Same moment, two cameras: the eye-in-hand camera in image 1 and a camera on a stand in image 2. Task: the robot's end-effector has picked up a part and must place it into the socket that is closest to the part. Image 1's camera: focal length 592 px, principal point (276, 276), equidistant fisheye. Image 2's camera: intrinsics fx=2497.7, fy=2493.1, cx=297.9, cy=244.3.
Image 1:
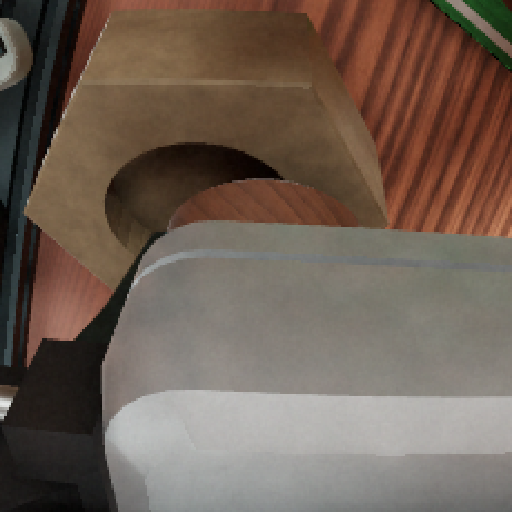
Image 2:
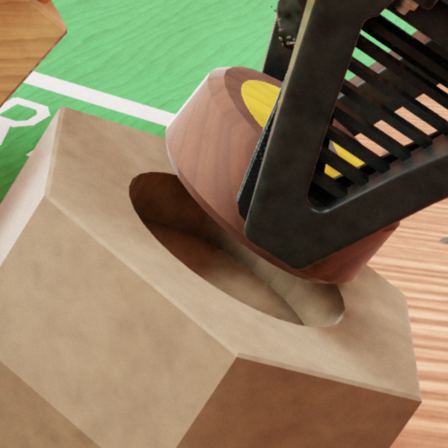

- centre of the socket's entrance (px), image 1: (201, 218)
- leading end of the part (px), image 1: (265, 236)
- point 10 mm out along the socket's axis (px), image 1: (197, 247)
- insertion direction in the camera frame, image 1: [0.01, -0.80, 0.61]
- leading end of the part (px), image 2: (255, 208)
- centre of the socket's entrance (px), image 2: (238, 248)
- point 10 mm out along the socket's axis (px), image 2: (262, 210)
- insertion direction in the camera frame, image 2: [-0.52, 0.79, 0.33]
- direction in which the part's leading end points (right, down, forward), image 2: [-0.61, 0.73, 0.32]
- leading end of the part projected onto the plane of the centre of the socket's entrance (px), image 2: (247, 220)
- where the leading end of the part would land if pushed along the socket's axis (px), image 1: (266, 226)

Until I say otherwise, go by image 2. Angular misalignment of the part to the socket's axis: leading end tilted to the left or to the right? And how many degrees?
6.0 degrees left

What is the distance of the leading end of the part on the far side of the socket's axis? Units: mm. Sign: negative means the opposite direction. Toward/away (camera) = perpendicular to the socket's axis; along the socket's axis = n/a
17.6

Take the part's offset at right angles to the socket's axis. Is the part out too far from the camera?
Yes
